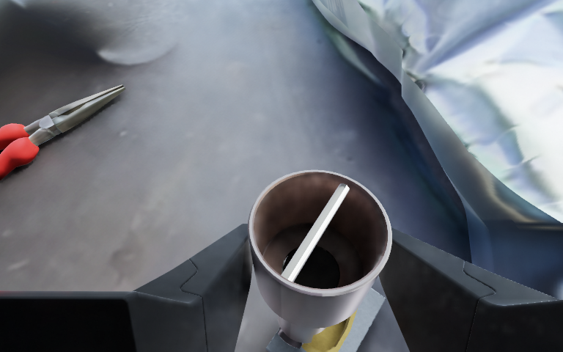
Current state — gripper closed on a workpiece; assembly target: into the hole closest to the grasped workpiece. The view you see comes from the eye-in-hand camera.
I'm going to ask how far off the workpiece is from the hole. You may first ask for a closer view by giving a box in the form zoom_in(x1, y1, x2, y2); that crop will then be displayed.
zoom_in(210, 162, 400, 352)
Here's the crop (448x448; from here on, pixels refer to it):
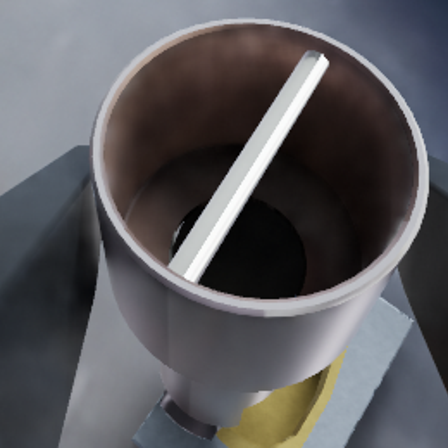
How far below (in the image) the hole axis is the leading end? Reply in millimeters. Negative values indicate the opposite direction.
-0.5
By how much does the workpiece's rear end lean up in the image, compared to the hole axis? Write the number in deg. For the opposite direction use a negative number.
10
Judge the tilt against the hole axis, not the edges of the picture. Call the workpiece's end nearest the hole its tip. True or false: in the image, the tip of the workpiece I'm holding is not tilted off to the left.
False
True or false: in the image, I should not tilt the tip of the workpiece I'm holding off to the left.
True
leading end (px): (220, 359)
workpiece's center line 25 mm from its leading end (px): (226, 323)
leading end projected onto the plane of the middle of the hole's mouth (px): (220, 361)
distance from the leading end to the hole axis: 13.2 mm
